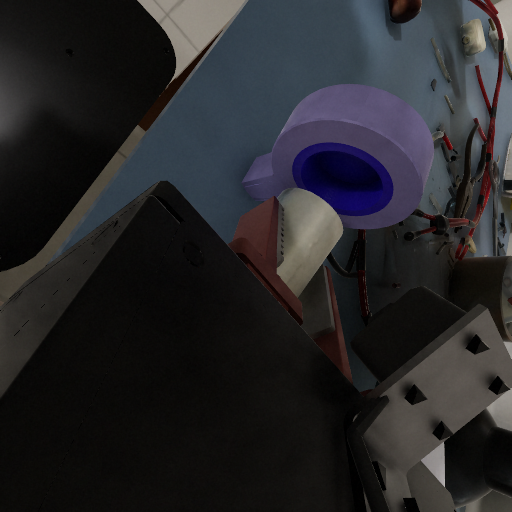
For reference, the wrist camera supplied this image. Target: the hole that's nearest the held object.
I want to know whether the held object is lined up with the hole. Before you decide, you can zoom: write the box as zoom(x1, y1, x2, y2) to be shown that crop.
zoom(200, 130, 430, 360)
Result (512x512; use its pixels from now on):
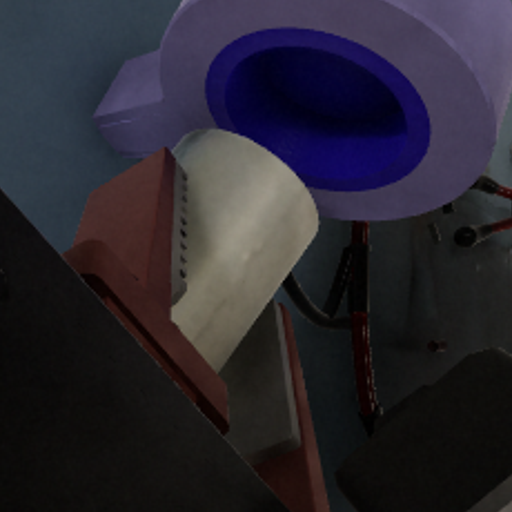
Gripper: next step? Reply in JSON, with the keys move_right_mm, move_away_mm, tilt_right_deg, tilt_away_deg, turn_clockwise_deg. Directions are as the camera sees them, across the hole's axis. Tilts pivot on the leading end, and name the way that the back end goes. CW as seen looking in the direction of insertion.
{"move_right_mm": 6.2, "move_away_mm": -19.0, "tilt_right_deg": 11, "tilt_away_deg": -3, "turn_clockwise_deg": 0}
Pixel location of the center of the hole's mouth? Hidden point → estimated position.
(311, 118)
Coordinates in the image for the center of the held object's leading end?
(246, 188)
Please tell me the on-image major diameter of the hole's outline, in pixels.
189 px
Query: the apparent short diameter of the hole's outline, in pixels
123 px
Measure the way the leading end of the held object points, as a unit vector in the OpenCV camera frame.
[0.59, -0.74, 0.32]
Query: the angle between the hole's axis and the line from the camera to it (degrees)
51 degrees
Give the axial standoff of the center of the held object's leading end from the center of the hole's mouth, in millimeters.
9.1 mm
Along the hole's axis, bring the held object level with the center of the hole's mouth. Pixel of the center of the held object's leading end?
(261, 157)
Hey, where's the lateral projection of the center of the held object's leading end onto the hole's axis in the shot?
(296, 152)
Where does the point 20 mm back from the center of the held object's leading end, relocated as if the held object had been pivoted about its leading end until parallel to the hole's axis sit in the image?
(212, 262)
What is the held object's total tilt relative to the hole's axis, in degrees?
11 degrees
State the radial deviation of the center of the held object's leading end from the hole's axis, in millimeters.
20.0 mm
